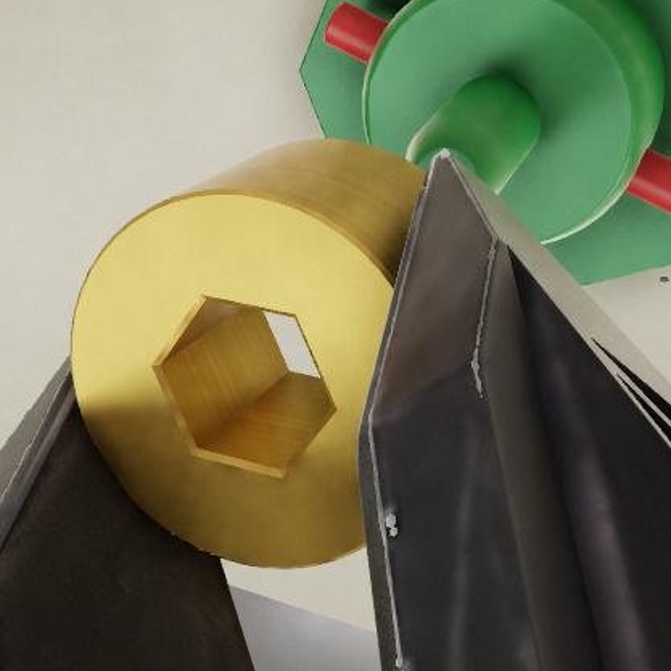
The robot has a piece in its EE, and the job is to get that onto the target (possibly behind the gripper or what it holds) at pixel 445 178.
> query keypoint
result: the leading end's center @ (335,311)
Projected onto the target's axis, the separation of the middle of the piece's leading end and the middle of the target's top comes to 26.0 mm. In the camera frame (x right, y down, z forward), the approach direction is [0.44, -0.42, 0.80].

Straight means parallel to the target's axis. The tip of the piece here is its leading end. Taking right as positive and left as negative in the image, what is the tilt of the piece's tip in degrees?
2°

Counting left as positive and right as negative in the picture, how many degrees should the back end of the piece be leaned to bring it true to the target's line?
-2°

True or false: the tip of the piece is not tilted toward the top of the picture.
True

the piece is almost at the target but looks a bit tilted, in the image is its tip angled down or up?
its tip is angled down.

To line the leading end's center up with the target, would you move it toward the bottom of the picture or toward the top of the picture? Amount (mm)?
1.5 mm up

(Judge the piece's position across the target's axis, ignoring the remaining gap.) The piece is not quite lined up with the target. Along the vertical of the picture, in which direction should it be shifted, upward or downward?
Upward
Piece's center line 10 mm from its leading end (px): (283,353)
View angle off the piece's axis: 27°
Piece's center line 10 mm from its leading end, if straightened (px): (286,369)
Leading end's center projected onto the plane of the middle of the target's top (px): (434,193)
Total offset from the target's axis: 1.7 mm
